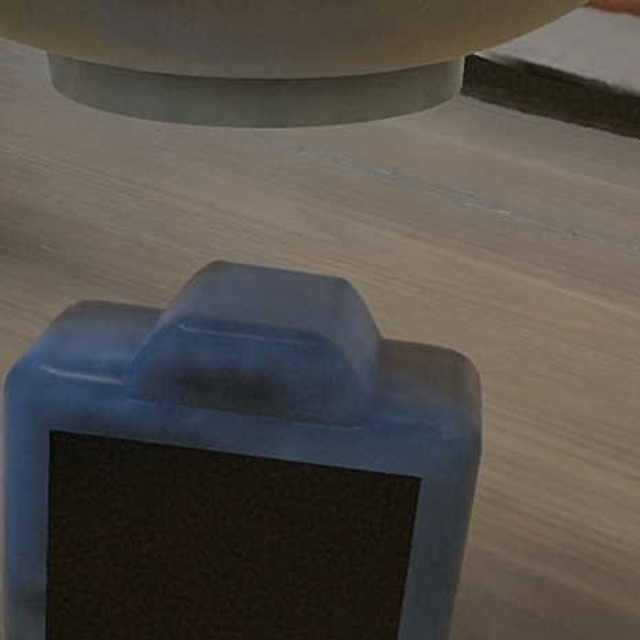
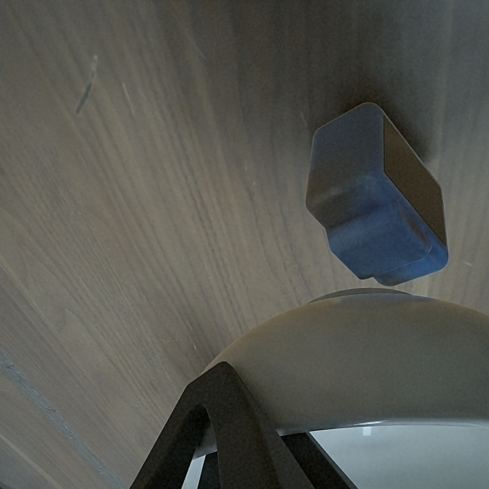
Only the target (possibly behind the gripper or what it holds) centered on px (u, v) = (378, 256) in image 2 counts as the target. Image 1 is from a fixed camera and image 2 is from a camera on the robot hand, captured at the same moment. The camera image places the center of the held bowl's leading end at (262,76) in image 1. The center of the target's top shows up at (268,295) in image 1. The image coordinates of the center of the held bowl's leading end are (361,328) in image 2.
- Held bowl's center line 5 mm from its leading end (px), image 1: (261,39)
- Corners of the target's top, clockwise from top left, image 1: (209,252), (356,274), (336,344), (164,319)

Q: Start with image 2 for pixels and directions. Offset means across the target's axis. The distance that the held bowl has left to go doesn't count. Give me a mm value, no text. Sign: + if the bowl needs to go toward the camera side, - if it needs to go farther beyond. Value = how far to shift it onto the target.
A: 9
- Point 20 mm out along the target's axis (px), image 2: (377,297)

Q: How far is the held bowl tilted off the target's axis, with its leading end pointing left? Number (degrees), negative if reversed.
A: +7
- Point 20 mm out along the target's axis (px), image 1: (281,154)
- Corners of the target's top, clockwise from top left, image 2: (330,253), (398,226), (426,260), (360,283)
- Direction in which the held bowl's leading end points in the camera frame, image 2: [0.03, -0.78, 0.62]
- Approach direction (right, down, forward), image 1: [-0.17, 0.91, 0.38]

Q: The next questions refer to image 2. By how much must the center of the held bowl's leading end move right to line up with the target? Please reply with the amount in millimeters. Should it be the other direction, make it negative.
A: +6

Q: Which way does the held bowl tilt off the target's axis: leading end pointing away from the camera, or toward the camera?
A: Toward
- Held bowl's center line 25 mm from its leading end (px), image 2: (368,390)
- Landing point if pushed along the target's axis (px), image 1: (246,269)
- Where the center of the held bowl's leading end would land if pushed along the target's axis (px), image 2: (363,271)
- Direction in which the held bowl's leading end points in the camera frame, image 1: [-0.05, 0.89, 0.45]

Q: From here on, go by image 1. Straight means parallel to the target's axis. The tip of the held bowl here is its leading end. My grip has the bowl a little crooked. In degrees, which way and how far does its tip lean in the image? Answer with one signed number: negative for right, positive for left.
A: -7°

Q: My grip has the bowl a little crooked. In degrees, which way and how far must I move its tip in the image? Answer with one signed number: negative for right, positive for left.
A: 7°
